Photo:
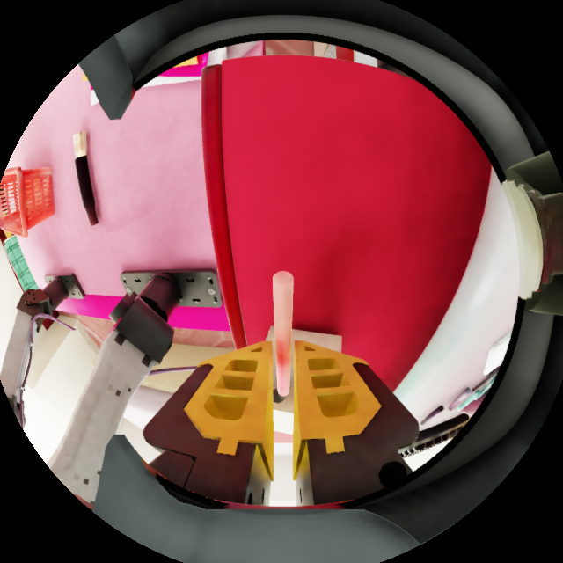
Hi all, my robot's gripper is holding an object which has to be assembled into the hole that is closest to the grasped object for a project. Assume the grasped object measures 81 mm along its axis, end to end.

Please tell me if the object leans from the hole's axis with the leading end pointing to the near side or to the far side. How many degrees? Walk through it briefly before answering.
If it were straight, the object would be seen about 25° from end-on
It's seen about 27° from end-on
Its rear end leans 27 - 25 = 2° to the far side, so its leading end points to the near side
Final answer: 2° to the near side

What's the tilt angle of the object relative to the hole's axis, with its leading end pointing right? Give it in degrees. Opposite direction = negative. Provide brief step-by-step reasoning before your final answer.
Leading end at (283, 391)
50 mm back along its center line: (283, 338)
If it were straight, that would be at (283, 340)
The difference has a component of 0.4 px left
At about 2.36 px/mm, that's 0.4 / 2.36 = 0.2 mm
Its rear end leans asin(0.2 / 50) = 0° that way
Final answer: 0

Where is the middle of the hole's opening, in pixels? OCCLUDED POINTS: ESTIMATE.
(277, 395)

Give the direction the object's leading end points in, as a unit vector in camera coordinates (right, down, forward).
[0.01, 0.84, 0.54]

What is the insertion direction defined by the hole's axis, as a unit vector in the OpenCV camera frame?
[0.01, 0.83, 0.56]

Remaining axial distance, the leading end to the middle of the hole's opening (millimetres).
5.7 mm

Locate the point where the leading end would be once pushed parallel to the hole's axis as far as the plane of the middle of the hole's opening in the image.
(283, 394)
